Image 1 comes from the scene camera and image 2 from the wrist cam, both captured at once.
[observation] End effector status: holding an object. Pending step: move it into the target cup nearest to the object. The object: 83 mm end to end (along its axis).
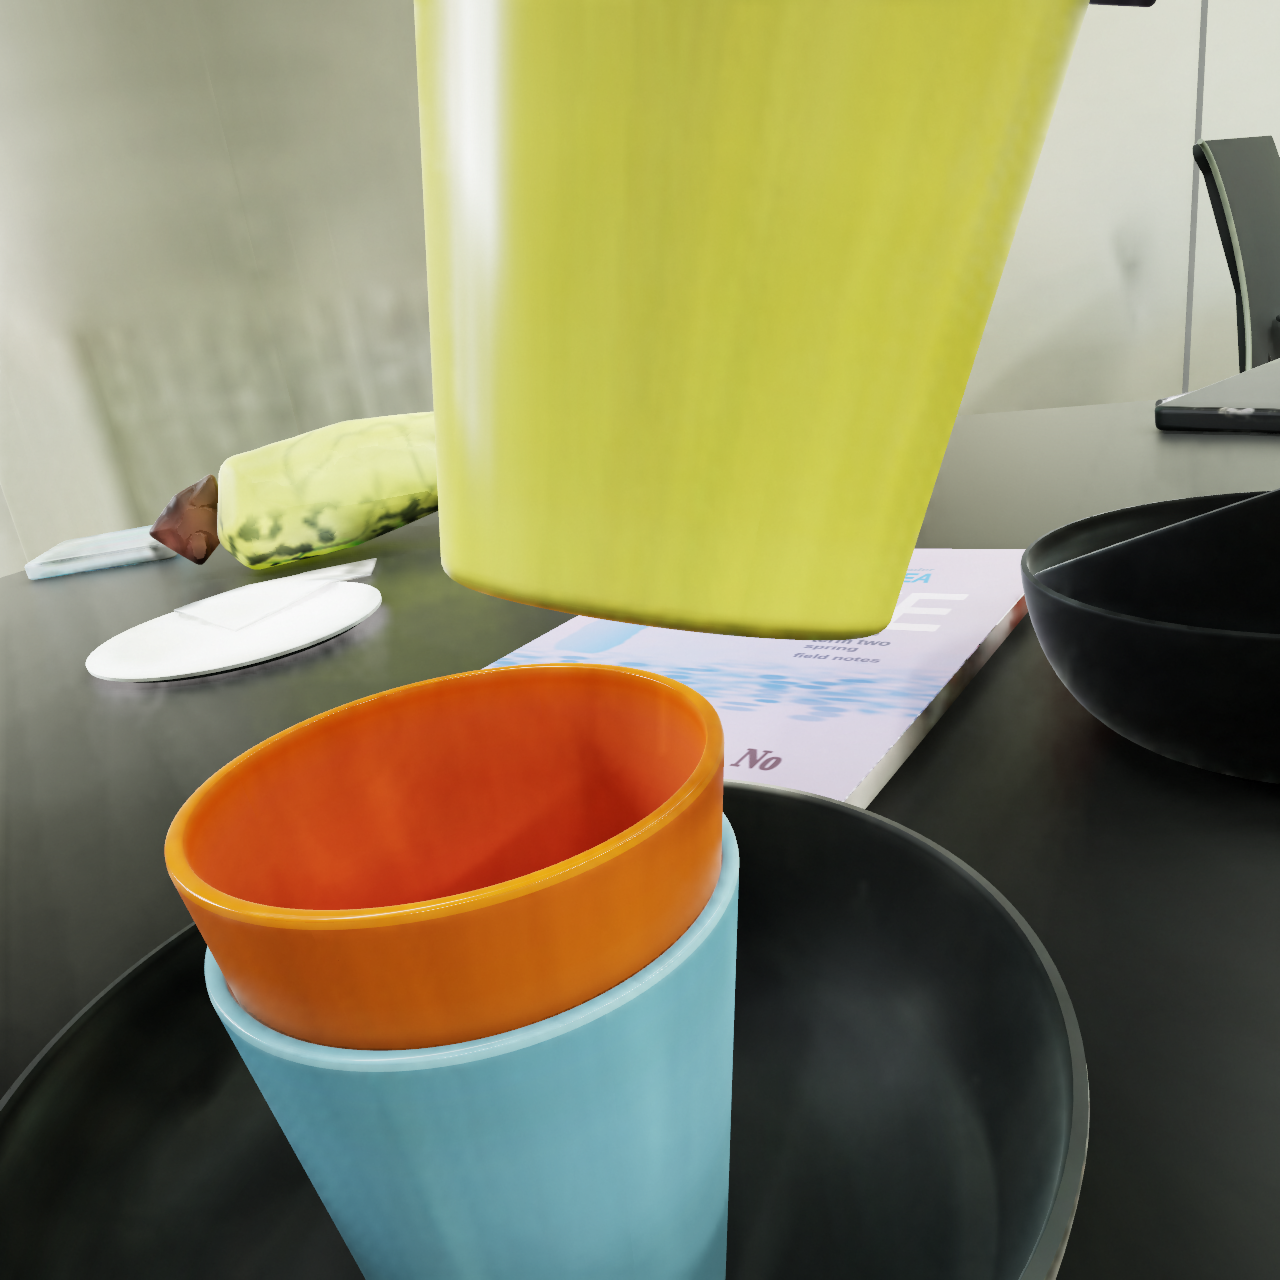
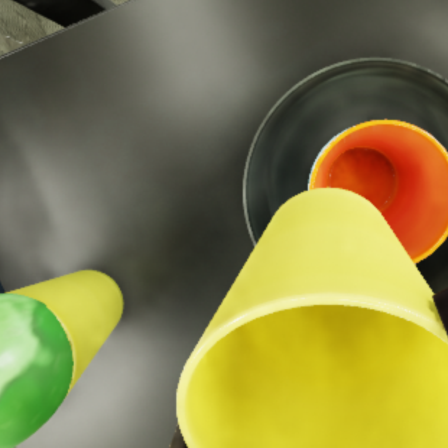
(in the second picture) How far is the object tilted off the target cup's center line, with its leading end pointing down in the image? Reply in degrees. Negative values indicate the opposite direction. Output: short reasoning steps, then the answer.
Leading end at (327, 241)
50 mm back along its center line: (329, 323)
If it were straight, that would be at (336, 279)
The difference has a component of 47.4 px down in the image
At about 3.03 px/mm, that's 47.4 / 3.03 = 15.6 mm
Its rear end leans asin(15.6 / 50) = 18° that way, so its leading end points up in the image
Answer: -18
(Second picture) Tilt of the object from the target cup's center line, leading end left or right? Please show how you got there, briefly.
Leading end at (327, 241)
50 mm back along its center line: (329, 323)
If it were straight, that would be at (336, 279)
The difference has a component of 6.6 px left
At about 3.07 px/mm, that's 6.6 / 3.07 = 2.1 mm
Its rear end leans asin(2.1 / 50) = 2° that way, so its leading end points right
Answer: right
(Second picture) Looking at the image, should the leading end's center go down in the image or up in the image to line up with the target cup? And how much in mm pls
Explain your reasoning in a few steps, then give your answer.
Leading end at (327, 241), target cup at (384, 195)
Gap along the axis ≈ 22.6 mm
Pushed straight in, it lands at (325, 230)
Its miss has a component of 34.7 px down in the image
Scale that way ≈ 1.94 px/mm
Offset = 34.7 / 1.94 = 17.9 mm
Answer: 17.9 mm up
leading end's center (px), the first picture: (663, 600)
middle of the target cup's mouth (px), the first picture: (452, 759)
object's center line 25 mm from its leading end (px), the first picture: (690, 396)
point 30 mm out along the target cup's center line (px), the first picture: (407, 558)
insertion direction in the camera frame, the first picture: [0.14, 0.94, 0.32]
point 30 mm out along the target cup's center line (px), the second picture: (399, 204)
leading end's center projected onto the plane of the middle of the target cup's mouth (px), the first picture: (687, 763)
